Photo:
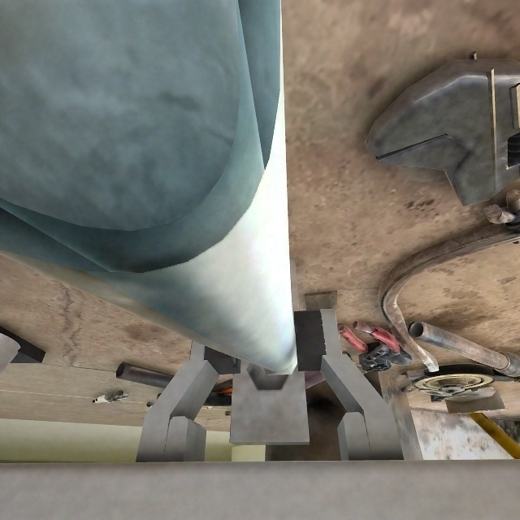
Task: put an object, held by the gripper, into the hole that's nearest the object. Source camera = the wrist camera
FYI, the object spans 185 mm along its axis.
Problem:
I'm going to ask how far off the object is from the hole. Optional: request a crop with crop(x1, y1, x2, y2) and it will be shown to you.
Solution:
crop(210, 210, 410, 410)
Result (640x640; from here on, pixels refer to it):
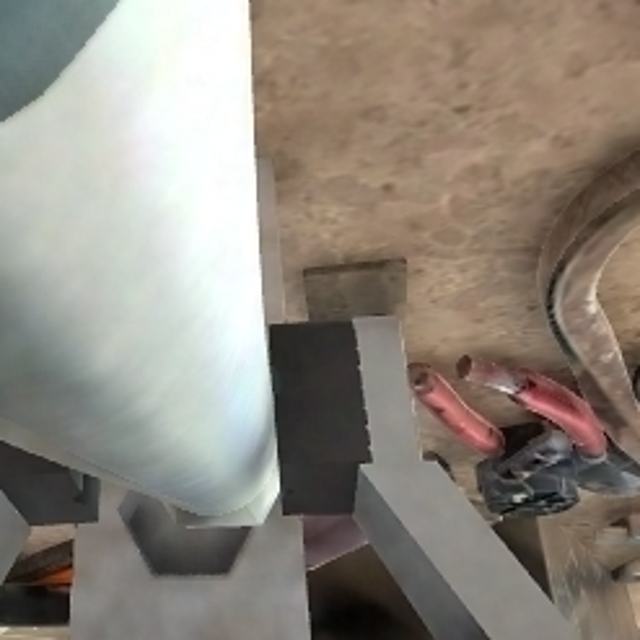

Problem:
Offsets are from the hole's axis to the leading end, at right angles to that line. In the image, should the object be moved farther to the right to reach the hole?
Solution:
No

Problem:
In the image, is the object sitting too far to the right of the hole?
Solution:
Yes

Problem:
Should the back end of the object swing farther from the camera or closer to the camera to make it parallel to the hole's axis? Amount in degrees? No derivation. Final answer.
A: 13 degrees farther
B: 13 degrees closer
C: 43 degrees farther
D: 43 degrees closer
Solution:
A
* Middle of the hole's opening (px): (189, 507)
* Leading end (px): (223, 460)
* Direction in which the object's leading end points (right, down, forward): [0.12, 0.37, 0.92]
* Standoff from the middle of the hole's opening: 26.8 mm
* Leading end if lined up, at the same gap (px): (175, 467)
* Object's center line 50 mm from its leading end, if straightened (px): (199, 349)
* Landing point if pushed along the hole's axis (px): (232, 501)
